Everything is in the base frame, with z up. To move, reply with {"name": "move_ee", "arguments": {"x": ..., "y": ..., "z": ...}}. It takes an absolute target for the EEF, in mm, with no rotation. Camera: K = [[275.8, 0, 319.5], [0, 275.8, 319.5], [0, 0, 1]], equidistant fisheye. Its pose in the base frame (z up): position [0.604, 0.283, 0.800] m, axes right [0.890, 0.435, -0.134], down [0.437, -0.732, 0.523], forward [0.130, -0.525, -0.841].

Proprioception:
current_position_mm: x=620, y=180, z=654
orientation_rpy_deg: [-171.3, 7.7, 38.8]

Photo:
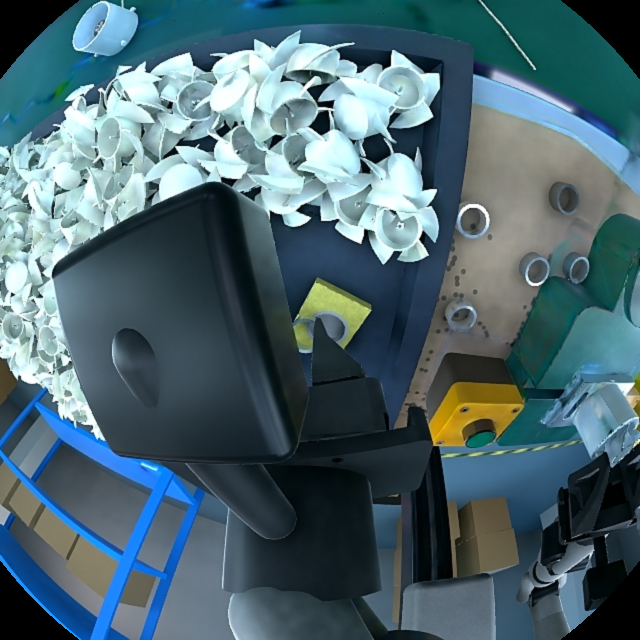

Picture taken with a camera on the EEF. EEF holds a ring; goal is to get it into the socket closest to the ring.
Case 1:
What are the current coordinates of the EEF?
x=620, y=180, z=654

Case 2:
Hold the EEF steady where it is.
{"name": "move_ee", "arguments": {"x": 620, "y": 180, "z": 654}}

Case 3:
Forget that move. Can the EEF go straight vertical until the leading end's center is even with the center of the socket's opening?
{"name": "move_ee", "arguments": {"x": 620, "y": 180, "z": 646}}
